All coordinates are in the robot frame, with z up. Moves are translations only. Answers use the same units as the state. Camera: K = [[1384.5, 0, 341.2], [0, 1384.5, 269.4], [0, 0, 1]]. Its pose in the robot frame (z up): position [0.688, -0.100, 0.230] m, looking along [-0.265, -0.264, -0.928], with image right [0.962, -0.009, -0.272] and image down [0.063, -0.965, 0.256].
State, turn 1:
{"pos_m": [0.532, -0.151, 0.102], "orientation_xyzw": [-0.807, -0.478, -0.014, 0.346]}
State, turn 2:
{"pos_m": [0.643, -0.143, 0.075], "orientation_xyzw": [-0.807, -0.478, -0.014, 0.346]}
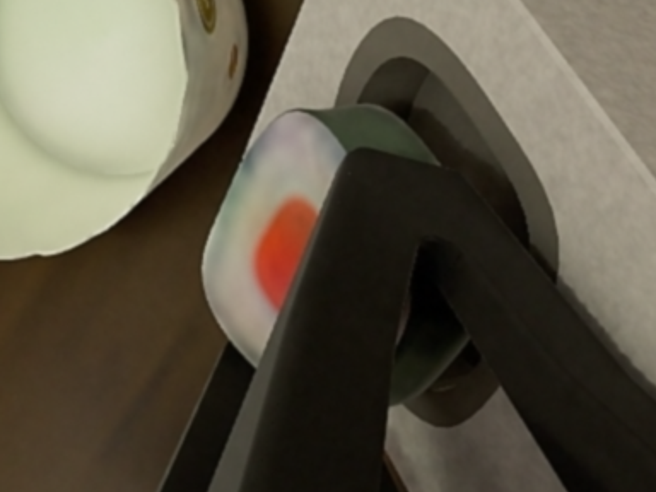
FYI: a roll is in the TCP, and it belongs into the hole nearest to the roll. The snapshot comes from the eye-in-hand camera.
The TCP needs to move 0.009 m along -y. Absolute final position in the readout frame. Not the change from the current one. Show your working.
Now at [0.643, -0.143, 0.075]
Move by [0.000, -0.009, 0.000]
x: 0.643 + 0.000 = 0.643
y: -0.143 - 0.009 = -0.152
z: 0.075 + 0.000 = 0.075
So: [0.643, -0.152, 0.075]

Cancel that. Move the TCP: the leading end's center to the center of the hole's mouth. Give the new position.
[0.647, -0.139, 0.074]
